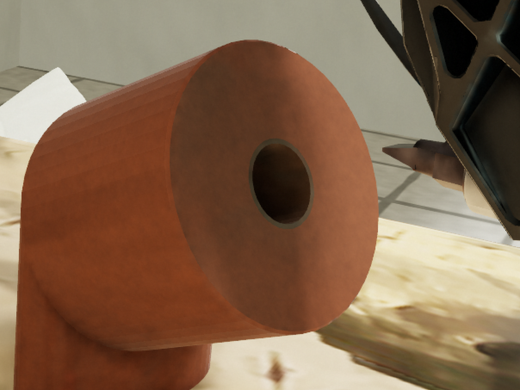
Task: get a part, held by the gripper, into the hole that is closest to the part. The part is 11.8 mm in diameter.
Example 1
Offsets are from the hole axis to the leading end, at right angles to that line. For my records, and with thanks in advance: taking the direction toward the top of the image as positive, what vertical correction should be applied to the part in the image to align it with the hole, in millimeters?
-1 mm

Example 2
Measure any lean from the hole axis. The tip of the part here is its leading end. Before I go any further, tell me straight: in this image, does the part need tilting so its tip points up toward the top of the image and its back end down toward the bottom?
No

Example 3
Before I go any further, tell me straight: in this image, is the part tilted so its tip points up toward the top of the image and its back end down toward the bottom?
Yes

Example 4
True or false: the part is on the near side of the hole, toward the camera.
True

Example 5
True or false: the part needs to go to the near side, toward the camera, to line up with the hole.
False
